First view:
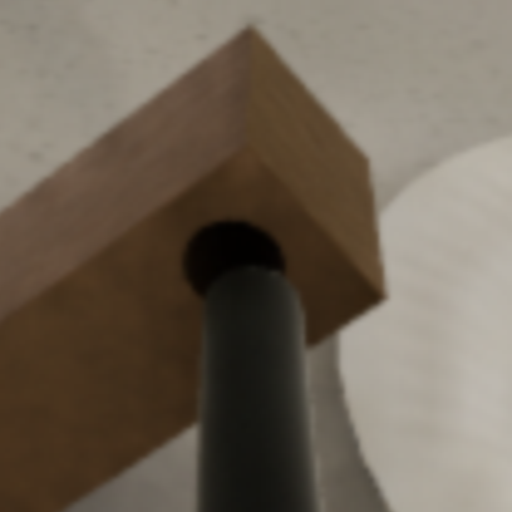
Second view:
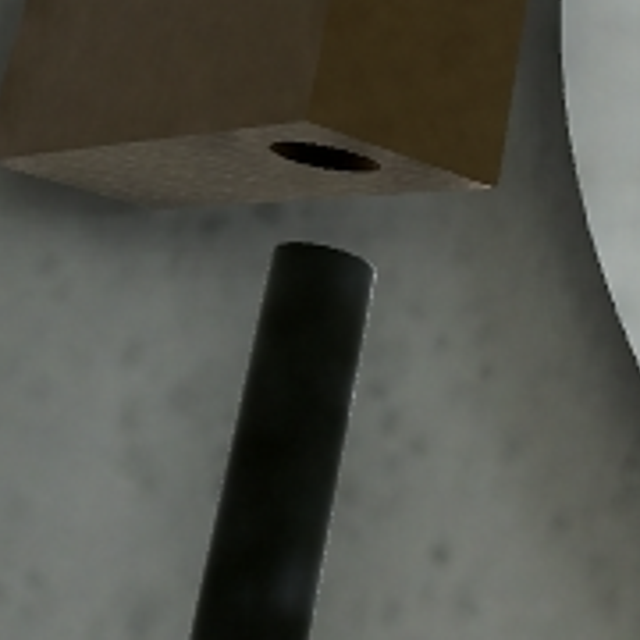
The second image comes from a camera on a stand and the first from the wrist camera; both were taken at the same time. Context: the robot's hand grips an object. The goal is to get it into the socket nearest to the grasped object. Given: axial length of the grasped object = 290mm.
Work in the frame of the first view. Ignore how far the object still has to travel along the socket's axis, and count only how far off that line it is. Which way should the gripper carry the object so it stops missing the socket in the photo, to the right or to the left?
It should carry it to the left.
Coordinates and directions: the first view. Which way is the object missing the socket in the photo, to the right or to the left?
It's missing it to the right.
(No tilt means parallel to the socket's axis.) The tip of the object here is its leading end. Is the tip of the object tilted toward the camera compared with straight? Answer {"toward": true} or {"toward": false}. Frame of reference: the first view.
{"toward": false}
